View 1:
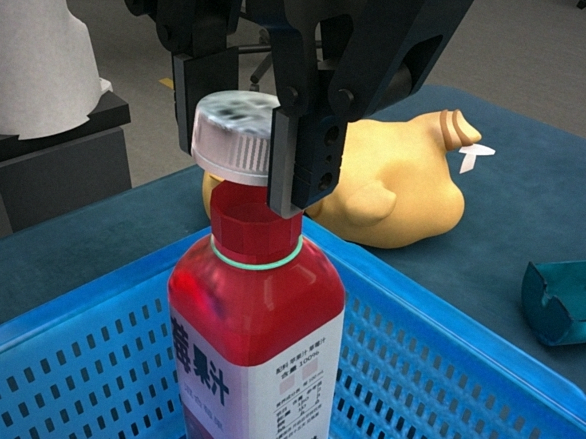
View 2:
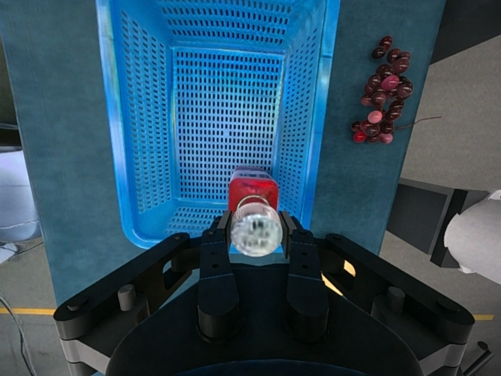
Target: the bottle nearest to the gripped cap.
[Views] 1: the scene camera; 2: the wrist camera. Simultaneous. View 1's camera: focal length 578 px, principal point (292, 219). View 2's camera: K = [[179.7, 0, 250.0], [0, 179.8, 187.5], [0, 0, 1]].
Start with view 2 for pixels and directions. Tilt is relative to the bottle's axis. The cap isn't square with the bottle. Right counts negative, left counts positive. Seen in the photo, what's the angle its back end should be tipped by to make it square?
-4°
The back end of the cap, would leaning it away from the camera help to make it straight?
No
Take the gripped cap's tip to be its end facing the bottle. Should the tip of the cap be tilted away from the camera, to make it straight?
Yes
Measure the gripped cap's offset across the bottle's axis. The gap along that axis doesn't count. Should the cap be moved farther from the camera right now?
Yes
